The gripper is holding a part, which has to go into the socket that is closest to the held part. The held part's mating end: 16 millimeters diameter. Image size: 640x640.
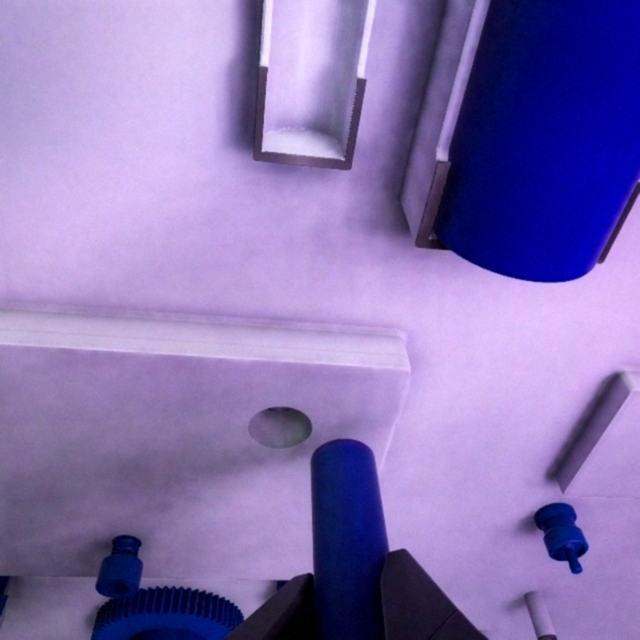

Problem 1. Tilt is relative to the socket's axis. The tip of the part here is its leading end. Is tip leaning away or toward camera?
away
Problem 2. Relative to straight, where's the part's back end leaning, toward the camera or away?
It's leaning toward the camera.
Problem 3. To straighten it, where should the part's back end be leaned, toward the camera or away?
It should be leaned away from the camera.
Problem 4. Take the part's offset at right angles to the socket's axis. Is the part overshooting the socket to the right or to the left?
right
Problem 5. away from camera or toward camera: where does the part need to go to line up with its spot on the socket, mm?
away from camera, 2 mm
